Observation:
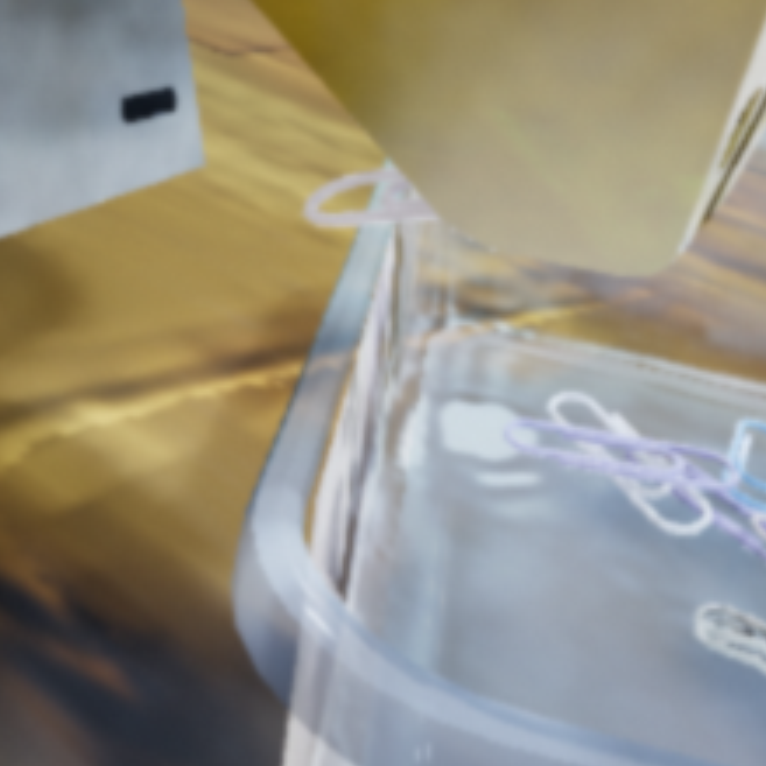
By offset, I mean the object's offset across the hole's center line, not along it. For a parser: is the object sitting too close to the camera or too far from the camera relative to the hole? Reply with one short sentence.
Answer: It is too close to the camera.

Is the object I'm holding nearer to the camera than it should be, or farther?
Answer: It's nearer than it should be.

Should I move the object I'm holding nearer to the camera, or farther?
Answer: I should move it farther.

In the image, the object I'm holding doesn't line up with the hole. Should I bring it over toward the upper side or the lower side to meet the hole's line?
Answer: upper

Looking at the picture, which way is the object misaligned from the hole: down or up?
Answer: Down

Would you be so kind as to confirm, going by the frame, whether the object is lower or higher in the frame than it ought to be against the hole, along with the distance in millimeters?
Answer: Lower, 9 mm

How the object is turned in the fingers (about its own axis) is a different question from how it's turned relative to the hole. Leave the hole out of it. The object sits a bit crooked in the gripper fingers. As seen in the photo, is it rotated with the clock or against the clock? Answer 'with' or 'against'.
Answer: against

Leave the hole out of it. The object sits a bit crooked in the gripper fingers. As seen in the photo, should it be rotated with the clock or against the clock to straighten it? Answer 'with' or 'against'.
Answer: with

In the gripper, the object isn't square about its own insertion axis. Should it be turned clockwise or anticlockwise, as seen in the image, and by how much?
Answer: clockwise, 14°

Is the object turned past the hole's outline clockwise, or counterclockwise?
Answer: counterclockwise

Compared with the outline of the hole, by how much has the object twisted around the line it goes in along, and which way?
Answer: Anticlockwise, 16°.

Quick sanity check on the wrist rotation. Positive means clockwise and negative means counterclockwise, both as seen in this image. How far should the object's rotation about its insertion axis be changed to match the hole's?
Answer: 16°

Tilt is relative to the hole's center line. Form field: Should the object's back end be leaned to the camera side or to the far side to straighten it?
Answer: The back end should be leaned 5° to the far side.
